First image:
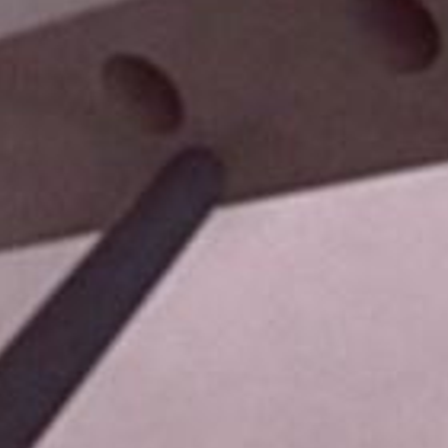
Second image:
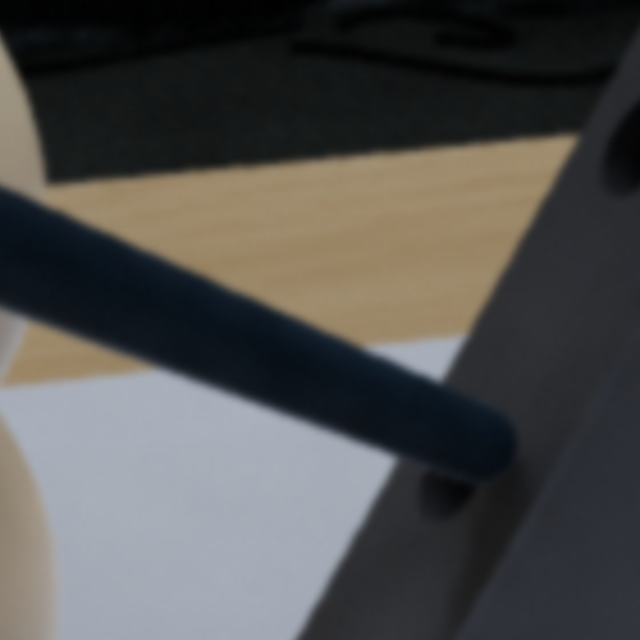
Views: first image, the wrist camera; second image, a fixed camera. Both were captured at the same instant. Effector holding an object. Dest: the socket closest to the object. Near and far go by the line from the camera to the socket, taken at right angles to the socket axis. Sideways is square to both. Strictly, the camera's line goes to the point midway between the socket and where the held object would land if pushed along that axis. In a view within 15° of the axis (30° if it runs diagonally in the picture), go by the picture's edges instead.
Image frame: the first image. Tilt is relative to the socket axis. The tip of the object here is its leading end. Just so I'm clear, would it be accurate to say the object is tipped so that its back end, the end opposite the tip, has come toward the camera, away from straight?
No

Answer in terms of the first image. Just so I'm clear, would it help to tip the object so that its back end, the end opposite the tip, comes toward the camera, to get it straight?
Yes

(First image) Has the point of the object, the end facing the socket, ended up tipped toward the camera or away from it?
Toward the camera

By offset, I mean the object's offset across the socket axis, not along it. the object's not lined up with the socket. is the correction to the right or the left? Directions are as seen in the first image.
to the left
